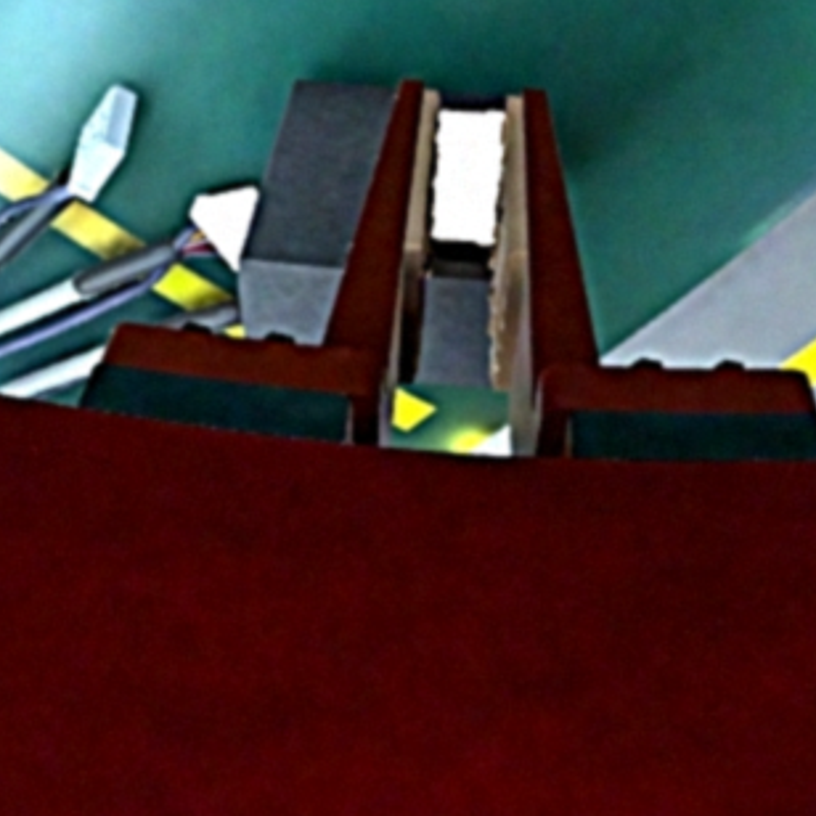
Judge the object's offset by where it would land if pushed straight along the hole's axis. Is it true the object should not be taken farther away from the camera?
Yes
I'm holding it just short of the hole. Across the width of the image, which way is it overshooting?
To the left.
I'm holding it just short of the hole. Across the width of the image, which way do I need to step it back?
To the right.
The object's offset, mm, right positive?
-2 mm
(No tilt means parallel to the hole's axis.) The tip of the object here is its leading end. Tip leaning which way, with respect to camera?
Toward the camera.
